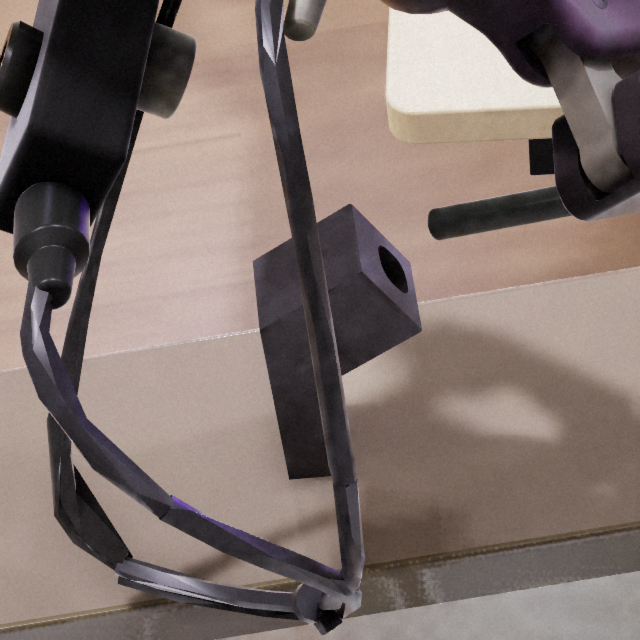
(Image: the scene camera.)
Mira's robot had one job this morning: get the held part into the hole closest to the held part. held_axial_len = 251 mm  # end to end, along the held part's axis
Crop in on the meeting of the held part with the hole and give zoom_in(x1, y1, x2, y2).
zoom_in(300, 120, 520, 340)
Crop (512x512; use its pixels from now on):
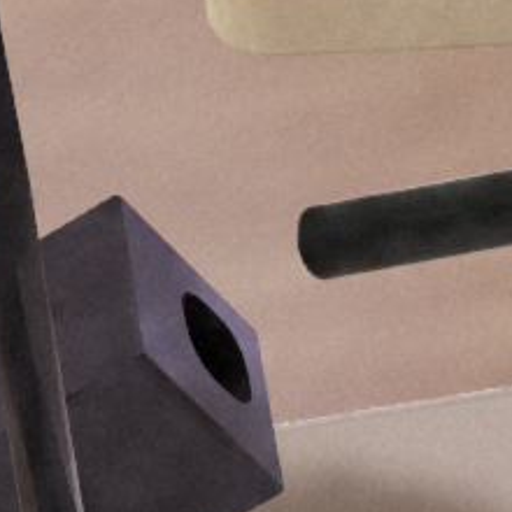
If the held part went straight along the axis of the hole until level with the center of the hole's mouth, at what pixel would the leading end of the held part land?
(199, 307)
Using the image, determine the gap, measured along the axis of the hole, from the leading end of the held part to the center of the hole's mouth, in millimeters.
14.4
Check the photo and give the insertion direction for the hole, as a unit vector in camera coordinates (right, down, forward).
[-0.81, 0.46, 0.36]
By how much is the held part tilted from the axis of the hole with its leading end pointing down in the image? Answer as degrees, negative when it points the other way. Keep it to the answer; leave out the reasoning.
-18
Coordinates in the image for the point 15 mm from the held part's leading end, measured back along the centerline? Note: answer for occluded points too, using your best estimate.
(431, 222)
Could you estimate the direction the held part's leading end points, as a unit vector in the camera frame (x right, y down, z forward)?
[-0.91, 0.16, 0.39]
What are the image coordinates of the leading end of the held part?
(305, 245)
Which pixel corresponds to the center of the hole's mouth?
(217, 347)
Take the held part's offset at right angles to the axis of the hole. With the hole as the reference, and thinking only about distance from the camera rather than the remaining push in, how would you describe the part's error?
Further from the camera than the target
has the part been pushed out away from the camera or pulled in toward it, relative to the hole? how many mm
pushed out away from the camera, 1.6 mm
